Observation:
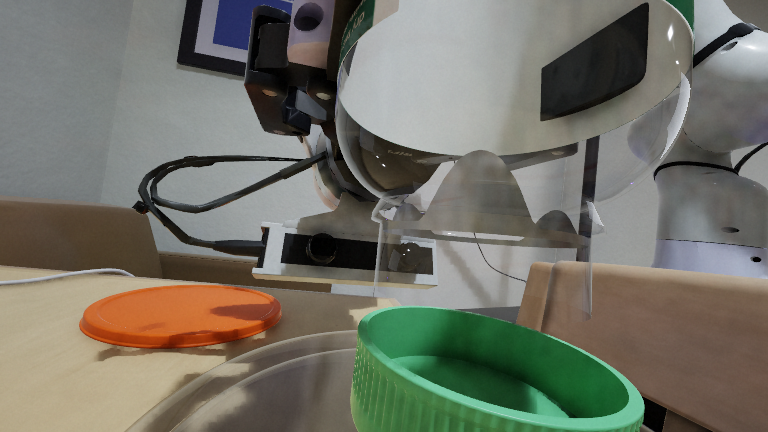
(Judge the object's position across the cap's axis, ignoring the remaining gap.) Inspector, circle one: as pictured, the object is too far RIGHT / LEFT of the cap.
Left

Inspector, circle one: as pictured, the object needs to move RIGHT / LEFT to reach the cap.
Right

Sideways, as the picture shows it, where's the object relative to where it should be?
Too far left

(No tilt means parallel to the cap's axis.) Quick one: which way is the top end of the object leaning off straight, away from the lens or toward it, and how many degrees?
Away from the lens, 3.1°

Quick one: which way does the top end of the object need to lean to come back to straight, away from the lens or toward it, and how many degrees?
Toward the lens, 3.1°

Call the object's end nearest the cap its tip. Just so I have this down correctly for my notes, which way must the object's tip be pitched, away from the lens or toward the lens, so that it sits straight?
Away

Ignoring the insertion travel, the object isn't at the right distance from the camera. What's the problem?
It's too far from the camera.

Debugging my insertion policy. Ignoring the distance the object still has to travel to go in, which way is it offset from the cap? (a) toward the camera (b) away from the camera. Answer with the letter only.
b

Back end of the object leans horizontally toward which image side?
Left
